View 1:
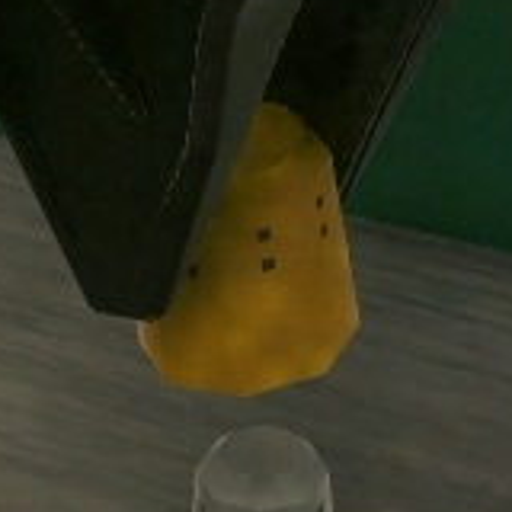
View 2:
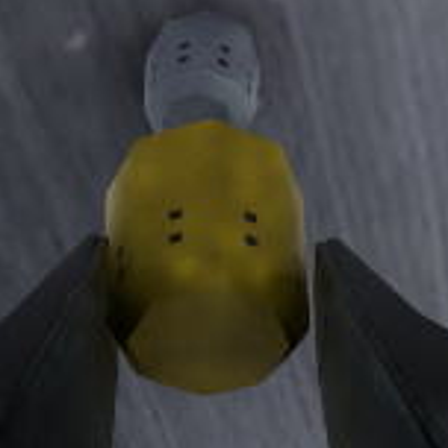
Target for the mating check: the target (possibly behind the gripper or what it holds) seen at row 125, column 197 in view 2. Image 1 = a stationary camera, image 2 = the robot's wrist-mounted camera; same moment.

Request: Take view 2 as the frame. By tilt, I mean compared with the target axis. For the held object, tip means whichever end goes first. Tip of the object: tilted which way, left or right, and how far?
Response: 3.6° to the left

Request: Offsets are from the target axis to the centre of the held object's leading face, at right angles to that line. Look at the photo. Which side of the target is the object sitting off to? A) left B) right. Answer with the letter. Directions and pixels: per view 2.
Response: B

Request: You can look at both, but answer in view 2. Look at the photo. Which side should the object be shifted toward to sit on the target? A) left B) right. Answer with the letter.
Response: A

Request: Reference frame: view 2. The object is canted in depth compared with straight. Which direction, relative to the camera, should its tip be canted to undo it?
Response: Away from the camera
